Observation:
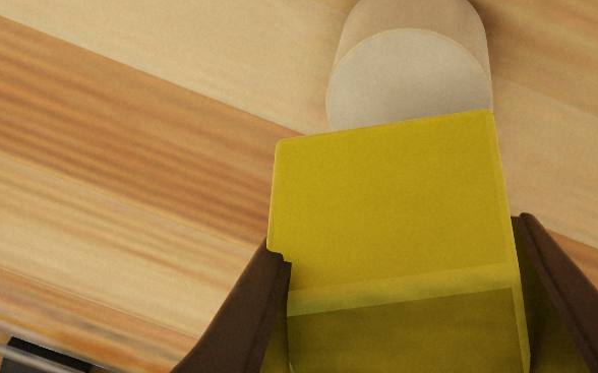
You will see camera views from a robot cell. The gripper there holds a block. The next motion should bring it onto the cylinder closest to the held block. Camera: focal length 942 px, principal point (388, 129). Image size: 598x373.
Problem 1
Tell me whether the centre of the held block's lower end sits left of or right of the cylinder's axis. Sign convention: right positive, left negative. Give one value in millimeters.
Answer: 0
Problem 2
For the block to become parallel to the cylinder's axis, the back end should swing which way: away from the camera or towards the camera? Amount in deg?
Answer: Towards, 15 deg
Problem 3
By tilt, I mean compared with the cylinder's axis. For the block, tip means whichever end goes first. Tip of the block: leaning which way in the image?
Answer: Left
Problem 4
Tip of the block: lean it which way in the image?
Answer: Right
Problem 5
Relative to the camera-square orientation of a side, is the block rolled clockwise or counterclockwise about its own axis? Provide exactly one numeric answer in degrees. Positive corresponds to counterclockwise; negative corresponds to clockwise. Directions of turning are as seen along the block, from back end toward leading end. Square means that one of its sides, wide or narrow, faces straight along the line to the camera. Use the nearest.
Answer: +8
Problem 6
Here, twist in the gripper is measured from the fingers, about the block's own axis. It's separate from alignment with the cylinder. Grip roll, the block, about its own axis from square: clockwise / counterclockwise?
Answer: Counterclockwise
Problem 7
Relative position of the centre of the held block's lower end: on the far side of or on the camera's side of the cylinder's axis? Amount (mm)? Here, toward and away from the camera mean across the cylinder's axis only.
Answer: 0 mm
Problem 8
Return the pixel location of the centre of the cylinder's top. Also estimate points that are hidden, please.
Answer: (408, 108)
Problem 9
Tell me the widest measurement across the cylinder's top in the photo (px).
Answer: 169 px
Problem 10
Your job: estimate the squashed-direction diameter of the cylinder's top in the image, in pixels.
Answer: 152 px
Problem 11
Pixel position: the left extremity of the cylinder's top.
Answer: (324, 101)
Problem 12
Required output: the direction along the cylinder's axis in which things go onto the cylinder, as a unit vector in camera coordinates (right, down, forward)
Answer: [0.05, -0.43, 0.90]
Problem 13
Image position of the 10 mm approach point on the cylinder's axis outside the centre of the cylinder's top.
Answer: (406, 134)
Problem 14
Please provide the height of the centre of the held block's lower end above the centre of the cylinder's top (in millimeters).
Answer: 30 mm
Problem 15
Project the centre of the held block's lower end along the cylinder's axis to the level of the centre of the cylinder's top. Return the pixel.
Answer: (407, 108)
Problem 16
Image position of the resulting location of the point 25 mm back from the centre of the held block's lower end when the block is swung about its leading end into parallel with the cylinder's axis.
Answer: (391, 300)
